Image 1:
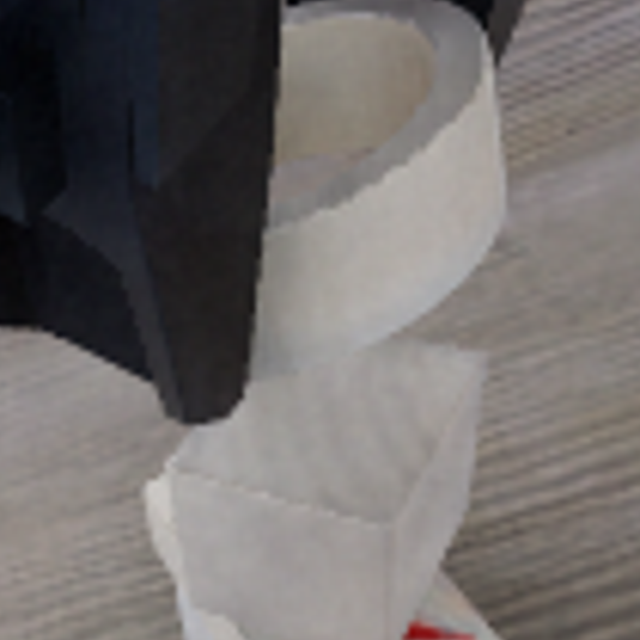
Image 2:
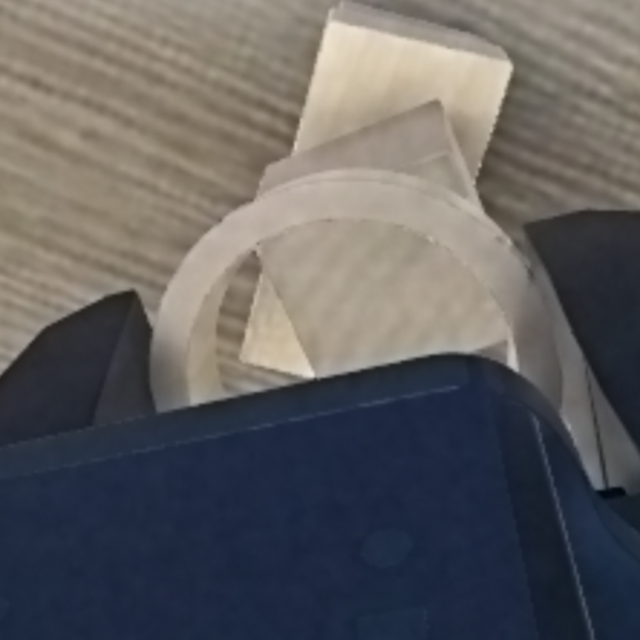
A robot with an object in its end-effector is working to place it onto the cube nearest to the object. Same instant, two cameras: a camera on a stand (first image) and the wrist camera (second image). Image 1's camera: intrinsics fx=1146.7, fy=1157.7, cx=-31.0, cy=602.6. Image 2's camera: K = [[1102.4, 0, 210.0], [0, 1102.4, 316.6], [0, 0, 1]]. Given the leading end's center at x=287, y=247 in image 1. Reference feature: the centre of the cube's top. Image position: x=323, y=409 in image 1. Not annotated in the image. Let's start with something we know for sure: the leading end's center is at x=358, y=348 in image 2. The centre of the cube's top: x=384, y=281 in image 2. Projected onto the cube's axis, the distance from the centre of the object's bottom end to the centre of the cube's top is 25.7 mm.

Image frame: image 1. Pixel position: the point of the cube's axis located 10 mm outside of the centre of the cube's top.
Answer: x=323, y=348
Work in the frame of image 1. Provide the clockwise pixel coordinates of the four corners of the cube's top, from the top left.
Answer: x=264, y=302, x=490, y=349, x=394, y=536, x=161, y=467
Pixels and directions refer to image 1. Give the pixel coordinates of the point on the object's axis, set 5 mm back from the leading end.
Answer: x=275, y=206
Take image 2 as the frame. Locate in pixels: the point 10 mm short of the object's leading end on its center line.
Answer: x=352, y=369
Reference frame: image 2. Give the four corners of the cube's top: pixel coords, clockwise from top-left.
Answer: x=242, y=225, x=454, y=144, x=525, y=337, x=321, y=404
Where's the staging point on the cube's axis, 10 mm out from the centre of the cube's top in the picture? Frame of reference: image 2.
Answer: x=385, y=310
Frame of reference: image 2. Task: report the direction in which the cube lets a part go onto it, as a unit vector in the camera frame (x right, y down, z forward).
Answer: [0.13, -0.39, 0.91]
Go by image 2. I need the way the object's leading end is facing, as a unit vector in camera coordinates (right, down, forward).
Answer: [0.20, -0.19, 0.96]
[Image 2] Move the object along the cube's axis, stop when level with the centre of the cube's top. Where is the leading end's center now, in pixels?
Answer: x=360, y=270
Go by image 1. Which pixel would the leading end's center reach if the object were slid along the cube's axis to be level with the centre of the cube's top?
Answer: x=294, y=417
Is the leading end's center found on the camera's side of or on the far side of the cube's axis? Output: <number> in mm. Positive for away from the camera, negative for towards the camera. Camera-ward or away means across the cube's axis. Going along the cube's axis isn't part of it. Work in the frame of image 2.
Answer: -2
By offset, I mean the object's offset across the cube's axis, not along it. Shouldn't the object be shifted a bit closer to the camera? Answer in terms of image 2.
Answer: No
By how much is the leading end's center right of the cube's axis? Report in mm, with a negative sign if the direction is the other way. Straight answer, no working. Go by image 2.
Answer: -3
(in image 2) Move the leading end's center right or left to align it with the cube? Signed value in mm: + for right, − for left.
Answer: 3
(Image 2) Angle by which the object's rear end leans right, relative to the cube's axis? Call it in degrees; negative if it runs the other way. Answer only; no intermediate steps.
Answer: -3
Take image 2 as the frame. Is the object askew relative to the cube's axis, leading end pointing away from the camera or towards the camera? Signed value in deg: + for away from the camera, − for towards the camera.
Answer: 12
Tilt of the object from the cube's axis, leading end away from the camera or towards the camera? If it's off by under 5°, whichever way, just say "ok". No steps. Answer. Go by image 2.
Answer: away
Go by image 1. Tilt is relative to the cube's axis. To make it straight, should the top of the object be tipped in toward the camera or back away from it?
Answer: It should be tipped 6 degrees in toward the camera.
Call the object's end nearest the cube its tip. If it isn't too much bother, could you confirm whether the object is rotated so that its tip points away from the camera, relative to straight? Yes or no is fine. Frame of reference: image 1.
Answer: No
